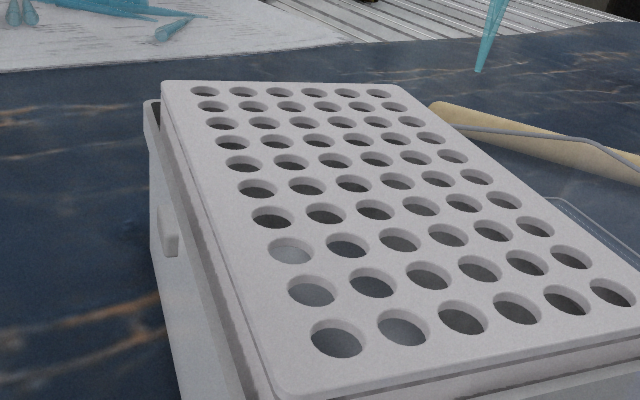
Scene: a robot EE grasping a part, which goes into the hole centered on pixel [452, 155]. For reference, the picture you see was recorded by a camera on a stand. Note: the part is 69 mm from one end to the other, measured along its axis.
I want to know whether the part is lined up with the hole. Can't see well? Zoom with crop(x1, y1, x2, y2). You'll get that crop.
crop(380, 0, 620, 240)
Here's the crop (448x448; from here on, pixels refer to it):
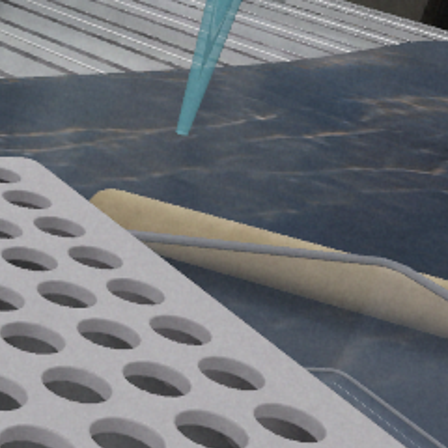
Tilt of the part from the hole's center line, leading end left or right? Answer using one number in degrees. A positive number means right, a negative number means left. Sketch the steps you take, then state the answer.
Leading end at (182, 133)
10 mm back along its center line: (205, 56)
If it were straight, that would be at (204, 55)
The difference has a component of 1.3 px right
At about 8.2 px/mm, that's 1.3 / 8.2 = 0.2 mm
Its rear end leans asin(0.2 / 10) = 1° that way, so its leading end points left
Final answer: -1
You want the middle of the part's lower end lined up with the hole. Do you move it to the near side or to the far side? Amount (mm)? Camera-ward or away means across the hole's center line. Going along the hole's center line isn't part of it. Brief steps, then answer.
Leading end at (182, 133), hole at (135, 290)
Gap along the axis ≈ 19.6 mm
Pushed straight in, it lands at (141, 270)
Its miss has a component of 21.7 px to the far side
Scale that way ≈ 2.79 px/mm
Offset = 21.7 / 2.79 = 7.8 mm
Final answer: near side, 7.8 mm
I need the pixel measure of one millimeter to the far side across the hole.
2.9
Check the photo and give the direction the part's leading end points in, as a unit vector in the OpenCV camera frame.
[-0.15, 0.84, 0.52]
